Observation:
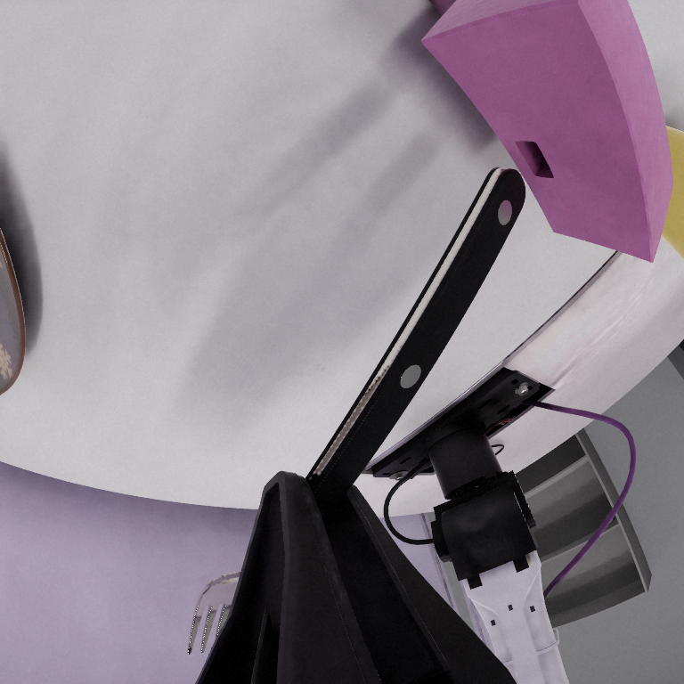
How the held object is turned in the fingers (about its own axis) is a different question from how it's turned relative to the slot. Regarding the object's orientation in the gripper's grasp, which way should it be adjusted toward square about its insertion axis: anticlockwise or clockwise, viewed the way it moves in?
Anticlockwise

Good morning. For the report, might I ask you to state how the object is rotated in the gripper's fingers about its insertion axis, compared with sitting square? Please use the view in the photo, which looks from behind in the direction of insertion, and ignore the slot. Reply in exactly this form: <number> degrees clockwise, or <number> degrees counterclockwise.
7 degrees clockwise

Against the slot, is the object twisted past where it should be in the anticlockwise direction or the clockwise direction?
clockwise

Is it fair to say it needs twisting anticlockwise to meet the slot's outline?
Yes

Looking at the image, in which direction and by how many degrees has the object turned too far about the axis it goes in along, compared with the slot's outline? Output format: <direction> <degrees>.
clockwise 4

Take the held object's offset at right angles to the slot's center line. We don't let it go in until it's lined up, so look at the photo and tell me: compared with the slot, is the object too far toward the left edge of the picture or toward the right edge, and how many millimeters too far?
Toward the left edge, 3.3 mm

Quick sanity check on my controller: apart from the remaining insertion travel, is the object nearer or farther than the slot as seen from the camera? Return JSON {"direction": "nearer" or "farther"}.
{"direction": "nearer"}

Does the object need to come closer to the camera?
No.
